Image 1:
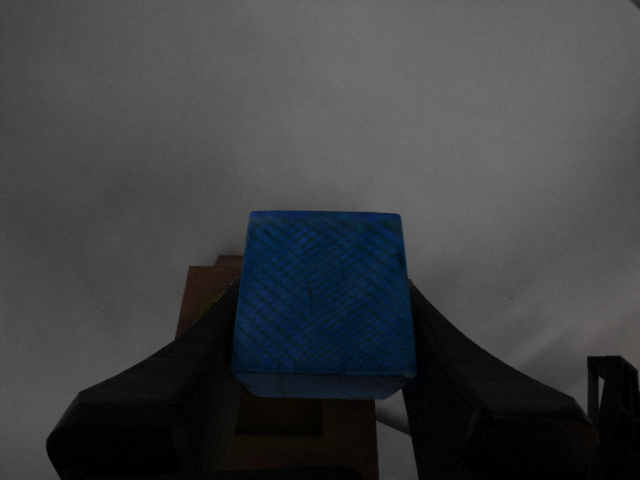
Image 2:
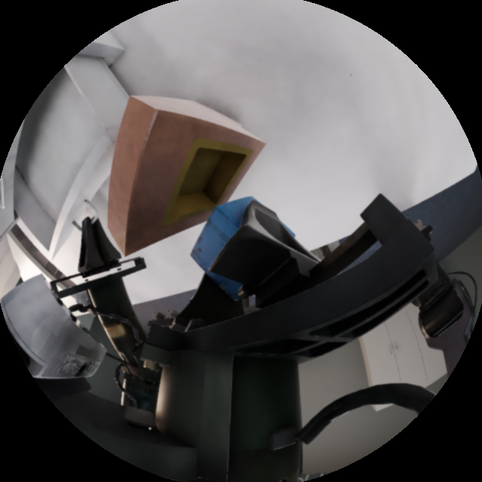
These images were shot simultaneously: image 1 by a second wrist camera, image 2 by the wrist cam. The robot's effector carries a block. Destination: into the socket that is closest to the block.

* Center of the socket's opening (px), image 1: [263, 365]
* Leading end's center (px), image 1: [322, 331]
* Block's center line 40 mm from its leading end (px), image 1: [323, 295]
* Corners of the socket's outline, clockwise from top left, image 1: [212, 304], [324, 307], [323, 436], [191, 434]
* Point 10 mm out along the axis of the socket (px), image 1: [260, 360]
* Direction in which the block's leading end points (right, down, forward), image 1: [-0.01, 0.49, 0.87]
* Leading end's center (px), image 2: [221, 223]
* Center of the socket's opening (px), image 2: [209, 183]
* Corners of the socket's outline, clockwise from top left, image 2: [198, 147], [247, 154], [216, 204], [168, 220]
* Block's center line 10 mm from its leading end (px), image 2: [230, 232]
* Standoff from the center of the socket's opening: 20.1 mm
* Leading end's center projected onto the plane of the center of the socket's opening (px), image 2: [204, 207]
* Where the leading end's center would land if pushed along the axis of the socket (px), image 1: [320, 343]
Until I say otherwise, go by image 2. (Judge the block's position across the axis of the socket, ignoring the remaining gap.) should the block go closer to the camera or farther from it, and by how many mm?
closer to the camera, 21.8 mm
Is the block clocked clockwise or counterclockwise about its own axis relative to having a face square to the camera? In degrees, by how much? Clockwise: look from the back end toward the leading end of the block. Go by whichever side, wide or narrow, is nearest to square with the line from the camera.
Counterclockwise, 35°
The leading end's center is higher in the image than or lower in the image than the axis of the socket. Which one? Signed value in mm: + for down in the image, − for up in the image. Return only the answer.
+15.5
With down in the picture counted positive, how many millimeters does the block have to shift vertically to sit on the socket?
-15.5 mm
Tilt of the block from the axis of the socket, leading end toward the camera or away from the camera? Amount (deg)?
0°
